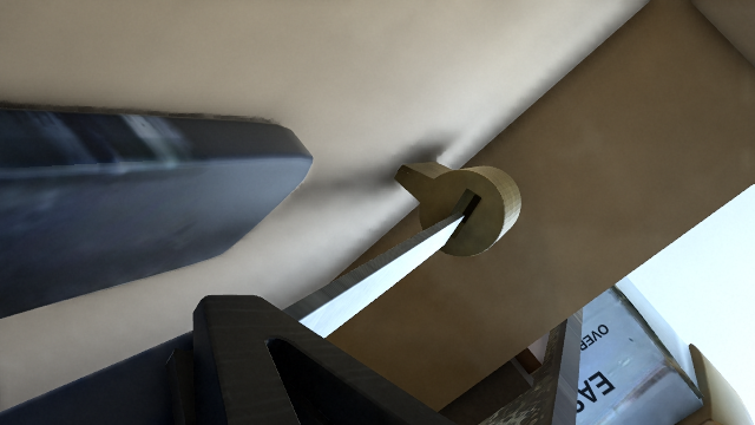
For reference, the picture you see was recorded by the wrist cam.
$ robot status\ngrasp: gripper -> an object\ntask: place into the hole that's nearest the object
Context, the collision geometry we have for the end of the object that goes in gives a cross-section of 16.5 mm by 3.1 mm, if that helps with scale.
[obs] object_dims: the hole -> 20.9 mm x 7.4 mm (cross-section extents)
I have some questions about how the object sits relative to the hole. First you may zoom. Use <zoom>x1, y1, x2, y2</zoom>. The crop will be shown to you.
<zoom>380, 150, 530, 300</zoom>
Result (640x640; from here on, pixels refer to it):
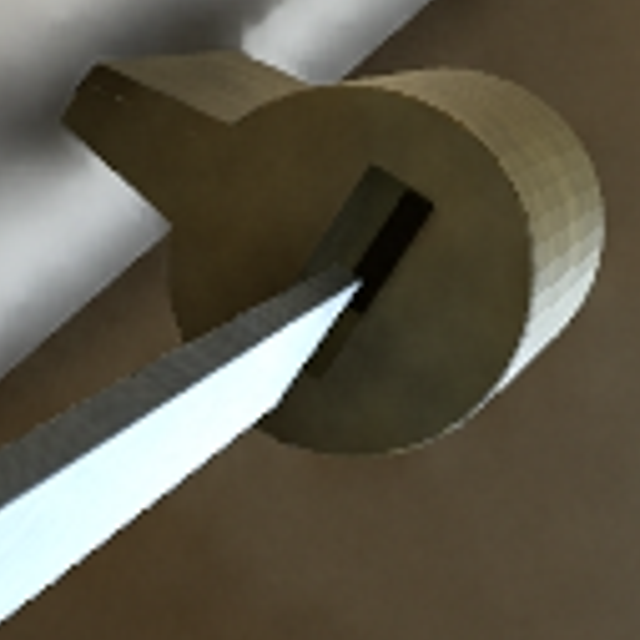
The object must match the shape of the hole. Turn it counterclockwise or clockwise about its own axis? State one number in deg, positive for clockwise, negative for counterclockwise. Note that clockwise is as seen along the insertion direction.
-1.8
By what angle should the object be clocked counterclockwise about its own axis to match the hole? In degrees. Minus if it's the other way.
+1.8
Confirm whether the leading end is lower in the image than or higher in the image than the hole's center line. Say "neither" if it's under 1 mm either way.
Lower
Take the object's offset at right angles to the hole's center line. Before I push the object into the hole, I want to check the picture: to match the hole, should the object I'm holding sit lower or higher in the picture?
higher
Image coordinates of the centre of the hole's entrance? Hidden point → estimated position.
(345, 273)
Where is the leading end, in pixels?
(305, 335)
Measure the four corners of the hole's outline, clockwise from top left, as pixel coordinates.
(371, 161), (436, 204), (319, 383), (256, 339)
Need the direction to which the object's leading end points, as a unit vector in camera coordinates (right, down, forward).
[0.33, -0.12, 0.94]
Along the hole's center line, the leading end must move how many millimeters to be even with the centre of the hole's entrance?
Can't tell exactly from nearly end-on: roughly 0 to 14 mm. A side view would settle it.
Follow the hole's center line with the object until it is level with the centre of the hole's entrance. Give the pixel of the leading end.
(312, 331)
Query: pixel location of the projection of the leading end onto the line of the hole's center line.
(338, 276)
